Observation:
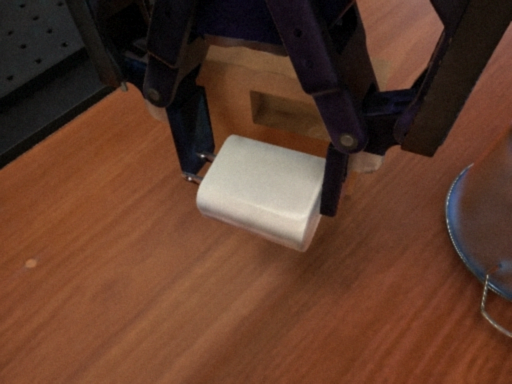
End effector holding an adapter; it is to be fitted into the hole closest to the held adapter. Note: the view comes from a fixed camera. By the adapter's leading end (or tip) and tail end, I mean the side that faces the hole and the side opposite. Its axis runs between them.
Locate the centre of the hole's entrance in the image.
(299, 118)

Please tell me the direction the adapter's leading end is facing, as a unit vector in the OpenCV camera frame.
[0.41, -0.82, 0.40]

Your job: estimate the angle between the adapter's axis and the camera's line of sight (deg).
59°

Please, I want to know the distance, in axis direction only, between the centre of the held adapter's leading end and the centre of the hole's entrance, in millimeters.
23.4 mm

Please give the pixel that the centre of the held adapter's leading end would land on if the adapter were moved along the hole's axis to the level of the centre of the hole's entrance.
(299, 115)

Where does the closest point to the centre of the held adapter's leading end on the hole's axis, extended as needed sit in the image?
(284, 157)

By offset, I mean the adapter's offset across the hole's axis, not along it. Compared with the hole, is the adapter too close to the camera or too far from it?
Too close

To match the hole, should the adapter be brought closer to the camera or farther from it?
Farther

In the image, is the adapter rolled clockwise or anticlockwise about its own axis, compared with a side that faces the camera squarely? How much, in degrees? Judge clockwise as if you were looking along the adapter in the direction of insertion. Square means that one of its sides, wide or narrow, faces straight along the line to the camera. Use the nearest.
Anticlockwise, 20°

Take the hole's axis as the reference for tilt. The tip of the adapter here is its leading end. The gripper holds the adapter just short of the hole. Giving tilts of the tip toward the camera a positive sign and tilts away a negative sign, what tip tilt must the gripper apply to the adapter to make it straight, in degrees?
-2°

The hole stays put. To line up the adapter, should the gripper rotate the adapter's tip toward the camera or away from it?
Rotate the tip 2° away from the camera.

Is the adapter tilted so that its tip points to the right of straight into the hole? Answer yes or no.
yes

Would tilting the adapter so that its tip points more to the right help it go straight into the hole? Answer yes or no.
no

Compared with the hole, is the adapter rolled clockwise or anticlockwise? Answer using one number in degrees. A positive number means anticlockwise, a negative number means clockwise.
+6

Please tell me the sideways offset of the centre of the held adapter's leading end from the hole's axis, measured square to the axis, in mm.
2.0 mm
